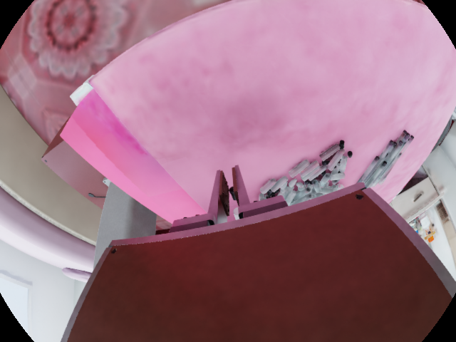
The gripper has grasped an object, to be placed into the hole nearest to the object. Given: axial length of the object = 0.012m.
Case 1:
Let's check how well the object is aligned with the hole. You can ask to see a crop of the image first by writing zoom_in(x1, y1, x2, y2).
zoom_in(190, 160, 290, 260)
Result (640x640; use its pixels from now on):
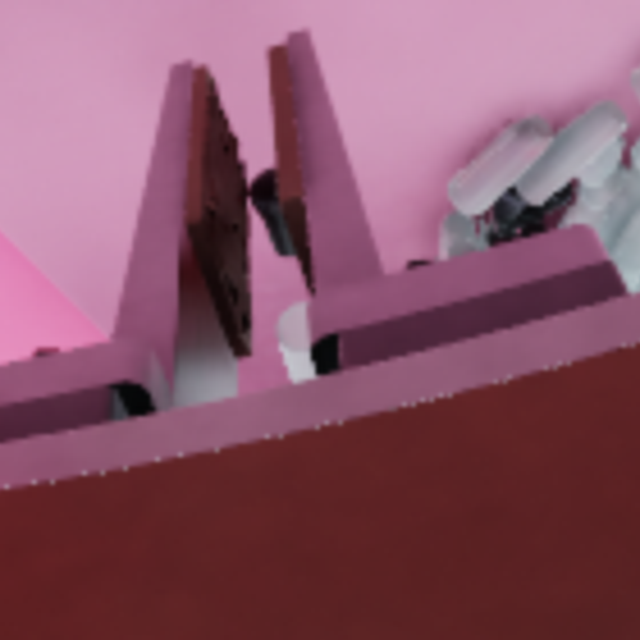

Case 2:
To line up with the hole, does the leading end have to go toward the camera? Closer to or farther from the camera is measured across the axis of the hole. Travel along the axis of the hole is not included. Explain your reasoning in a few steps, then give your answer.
Leading end at (295, 242), hole at (304, 327)
Gap along the axis ≈ 23.1 mm
Pushed straight in, it lands at (313, 310)
Its miss has a component of 14.3 px away from the camera
Scale that way ≈ 5.25 px/mm
Offset = 14.3 / 5.25 = 2.7 mm
So: Yes

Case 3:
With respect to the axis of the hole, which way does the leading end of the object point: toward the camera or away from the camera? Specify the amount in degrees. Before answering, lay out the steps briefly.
If it were straight, the object would be seen about 31° from end-on
It's seen about 54° from end-on
Its tail end leans 54 - 31 = 23° away from the camera, so its leading end points toward the camera
So: 23° toward

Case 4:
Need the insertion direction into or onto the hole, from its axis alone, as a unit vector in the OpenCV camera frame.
[0.17, 0.63, 0.76]

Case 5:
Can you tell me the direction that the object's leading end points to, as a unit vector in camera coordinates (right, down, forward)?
[0.30, 0.84, 0.46]

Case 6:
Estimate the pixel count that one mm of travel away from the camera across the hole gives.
5.3

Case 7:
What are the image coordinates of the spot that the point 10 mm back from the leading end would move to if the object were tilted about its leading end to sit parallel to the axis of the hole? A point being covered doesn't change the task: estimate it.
(287, 207)

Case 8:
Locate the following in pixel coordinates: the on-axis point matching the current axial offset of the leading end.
(286, 260)
